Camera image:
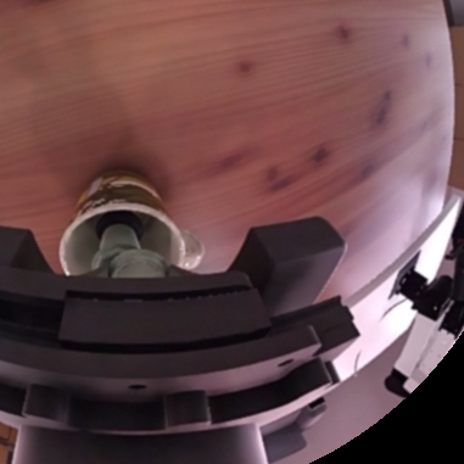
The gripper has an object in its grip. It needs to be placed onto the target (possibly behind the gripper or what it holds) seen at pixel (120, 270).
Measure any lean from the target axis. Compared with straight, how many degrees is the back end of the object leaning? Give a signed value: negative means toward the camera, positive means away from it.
-9°
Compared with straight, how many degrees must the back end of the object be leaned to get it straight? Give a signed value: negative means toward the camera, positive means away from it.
+9°
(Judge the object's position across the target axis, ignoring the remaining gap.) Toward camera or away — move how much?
2 mm away from the camera.
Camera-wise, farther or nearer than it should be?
Nearer
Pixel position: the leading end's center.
(138, 275)
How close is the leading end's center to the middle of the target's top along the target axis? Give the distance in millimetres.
8 mm
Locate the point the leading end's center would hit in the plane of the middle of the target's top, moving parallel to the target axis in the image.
(137, 267)
